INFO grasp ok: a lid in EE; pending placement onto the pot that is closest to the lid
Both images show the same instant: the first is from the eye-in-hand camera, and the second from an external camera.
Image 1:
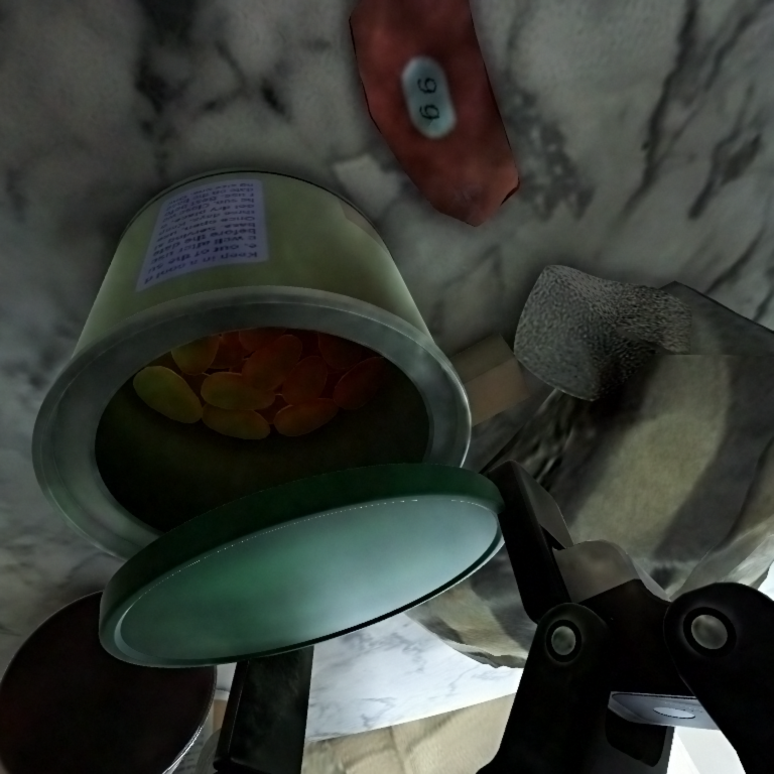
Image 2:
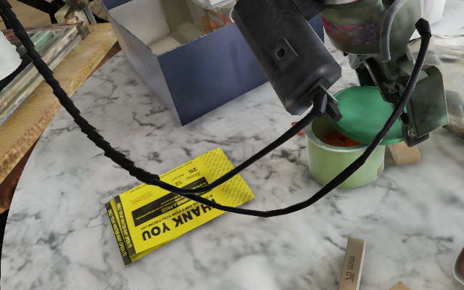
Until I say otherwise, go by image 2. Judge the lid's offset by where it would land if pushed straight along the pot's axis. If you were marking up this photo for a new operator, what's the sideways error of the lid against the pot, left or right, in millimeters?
Right, 25.6 mm
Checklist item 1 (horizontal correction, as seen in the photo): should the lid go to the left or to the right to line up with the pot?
Left
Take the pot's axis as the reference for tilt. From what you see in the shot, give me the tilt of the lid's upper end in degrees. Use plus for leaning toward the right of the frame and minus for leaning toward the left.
10°
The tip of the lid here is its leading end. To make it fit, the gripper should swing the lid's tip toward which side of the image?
Right
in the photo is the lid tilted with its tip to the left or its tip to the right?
left
